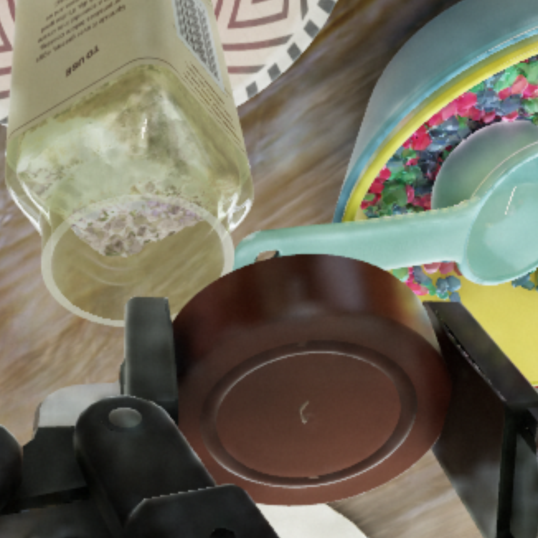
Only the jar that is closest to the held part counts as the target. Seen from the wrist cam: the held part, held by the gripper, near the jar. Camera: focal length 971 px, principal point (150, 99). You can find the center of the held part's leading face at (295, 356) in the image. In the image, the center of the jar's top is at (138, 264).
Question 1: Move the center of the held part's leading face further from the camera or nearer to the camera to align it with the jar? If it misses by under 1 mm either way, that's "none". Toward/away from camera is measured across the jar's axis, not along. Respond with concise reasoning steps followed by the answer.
Leading end at (295, 356), jar at (138, 264)
Gap along the axis ≈ 34.0 mm
Pushed straight on, it lands at (261, 211)
Its miss has a component of 34.4 px nearer to the camera
Scale that way ≈ 3.57 px/mm
Offset = 34.4 / 3.57 = 9.6 mm
Final answer: further

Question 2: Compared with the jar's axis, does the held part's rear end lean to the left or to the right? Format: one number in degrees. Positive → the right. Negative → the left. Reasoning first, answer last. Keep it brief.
Leading end at (295, 356)
10 mm back along its center line: (305, 405)
If it were straight, that would be at (307, 409)
The difference has a component of 2.1 px to the left
At about 6.43 px/mm, that's 2.1 / 6.43 = 0.3 mm
Its rear end leans asin(0.3 / 10) = 2° that way, so its leading end points to the right
Final answer: -2

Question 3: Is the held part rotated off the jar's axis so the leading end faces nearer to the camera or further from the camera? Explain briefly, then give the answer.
If it were straight, the held part would be seen about 54° from end-on
It's seen about 49° from end-on
Its rear end leans 54 - 49 = 5° nearer to the camera, so its leading end points further from the camera
Final answer: further
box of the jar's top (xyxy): [41, 194, 234, 327]
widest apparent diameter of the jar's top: 193 px
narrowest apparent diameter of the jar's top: 132 px
